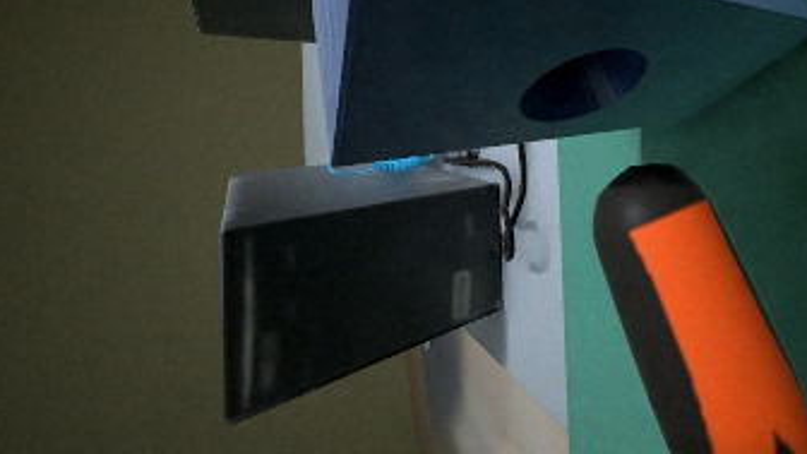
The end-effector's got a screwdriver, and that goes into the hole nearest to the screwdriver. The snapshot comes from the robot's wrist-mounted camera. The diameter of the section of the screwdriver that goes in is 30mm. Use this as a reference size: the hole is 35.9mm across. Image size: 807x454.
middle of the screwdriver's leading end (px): x=629, y=166
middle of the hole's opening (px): x=585, y=89
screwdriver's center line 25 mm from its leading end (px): x=672, y=268
